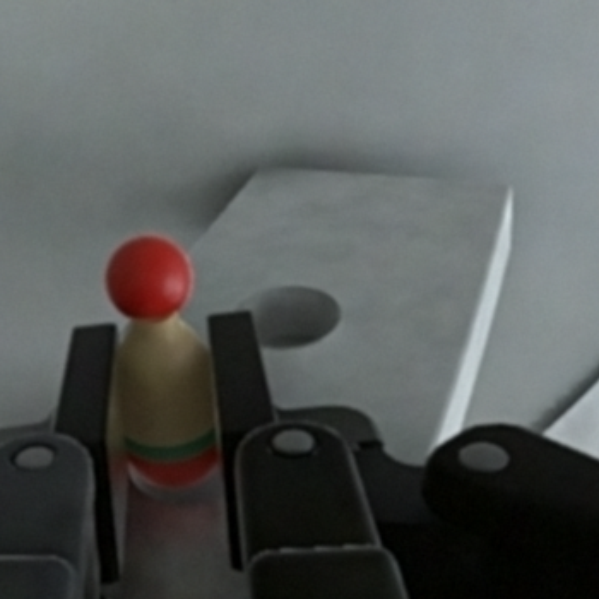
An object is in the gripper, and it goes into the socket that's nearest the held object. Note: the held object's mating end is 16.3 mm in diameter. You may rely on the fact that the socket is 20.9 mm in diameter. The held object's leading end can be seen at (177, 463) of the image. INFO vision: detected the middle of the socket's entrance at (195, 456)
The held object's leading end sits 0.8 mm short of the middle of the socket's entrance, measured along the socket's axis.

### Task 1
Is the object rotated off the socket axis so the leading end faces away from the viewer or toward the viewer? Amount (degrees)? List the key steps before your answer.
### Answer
Leading end at (177, 463)
30 mm back along its center line: (152, 304)
If it were straight, that would be at (149, 301)
The difference has a component of 2.3 px toward the viewer
At about 3.91 px/mm, that's 2.3 / 3.91 = 0.6 mm
Its tail end leans asin(0.6 / 30) = 1° that way, so its leading end points away from the viewer
So: away, 1 degree

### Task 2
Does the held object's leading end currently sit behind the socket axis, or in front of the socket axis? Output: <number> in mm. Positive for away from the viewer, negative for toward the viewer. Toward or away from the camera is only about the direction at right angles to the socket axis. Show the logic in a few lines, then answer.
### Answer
Leading end at (177, 463), socket at (195, 456)
Gap along the axis ≈ 0.8 mm
Pushed straight in, it lands at (178, 466)
Its miss has a component of 6.9 px toward the viewer
Scale that way ≈ 4.29 px/mm
Offset = 6.9 / 4.29 = 1.6 mm
So: -1.6

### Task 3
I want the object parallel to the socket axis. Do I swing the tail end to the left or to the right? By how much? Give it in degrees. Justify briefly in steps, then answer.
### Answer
Leading end at (177, 463)
30 mm back along its center line: (152, 304)
If it were straight, that would be at (149, 301)
The difference has a component of 1.9 px to the right
At about 7.4 px/mm, that's 1.9 / 7.4 = 0.3 mm
Its tail end leans asin(0.3 / 30) = 1° that way, so its leading end points to the left
So: left, 1 degree
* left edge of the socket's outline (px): (128, 467)
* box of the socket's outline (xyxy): [129, 413, 262, 504]
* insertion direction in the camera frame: [0.16, 0.90, 0.39]
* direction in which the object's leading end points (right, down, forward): [0.15, 0.90, 0.41]
